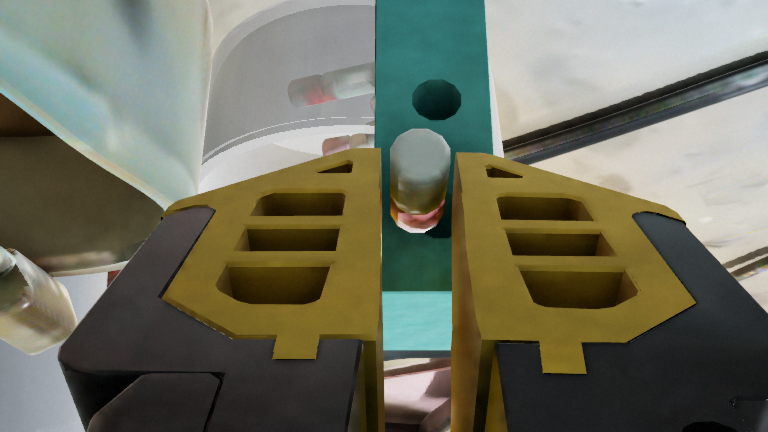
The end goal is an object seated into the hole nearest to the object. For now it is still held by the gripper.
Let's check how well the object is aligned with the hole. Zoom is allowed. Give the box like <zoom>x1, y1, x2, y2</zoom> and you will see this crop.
<zoom>280, 100, 520, 340</zoom>
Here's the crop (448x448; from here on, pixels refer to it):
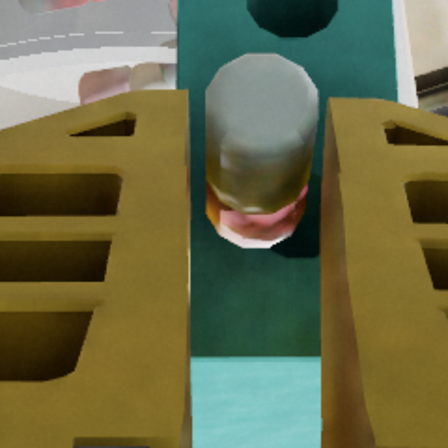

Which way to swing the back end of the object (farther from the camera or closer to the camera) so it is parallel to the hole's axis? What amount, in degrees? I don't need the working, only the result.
farther, 6.6°

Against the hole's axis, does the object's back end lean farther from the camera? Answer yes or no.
no

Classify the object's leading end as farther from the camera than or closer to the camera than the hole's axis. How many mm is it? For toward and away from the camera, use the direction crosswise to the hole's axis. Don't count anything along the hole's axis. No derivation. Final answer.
closer, 4.5 mm

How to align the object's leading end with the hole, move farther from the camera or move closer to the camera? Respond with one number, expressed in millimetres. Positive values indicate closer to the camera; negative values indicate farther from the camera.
-4.5

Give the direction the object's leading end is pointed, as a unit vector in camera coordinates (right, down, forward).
[0.01, 0.33, 0.94]

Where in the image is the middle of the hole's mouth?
(298,214)

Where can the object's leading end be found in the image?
(254,205)

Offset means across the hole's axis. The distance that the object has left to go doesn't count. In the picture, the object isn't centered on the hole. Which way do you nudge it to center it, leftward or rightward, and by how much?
Rightward, 3.8 mm

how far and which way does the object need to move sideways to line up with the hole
3.8 mm right

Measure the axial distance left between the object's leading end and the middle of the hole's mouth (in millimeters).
10.1 mm

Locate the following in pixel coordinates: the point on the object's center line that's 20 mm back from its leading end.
(261,113)

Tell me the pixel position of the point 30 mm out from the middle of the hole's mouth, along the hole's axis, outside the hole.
(317,37)

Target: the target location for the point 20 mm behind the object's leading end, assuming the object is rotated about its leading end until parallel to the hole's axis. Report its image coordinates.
(261,84)

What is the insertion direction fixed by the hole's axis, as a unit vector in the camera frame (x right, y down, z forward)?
[0.01, 0.44, 0.90]

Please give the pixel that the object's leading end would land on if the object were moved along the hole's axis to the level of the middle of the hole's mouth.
(252,256)
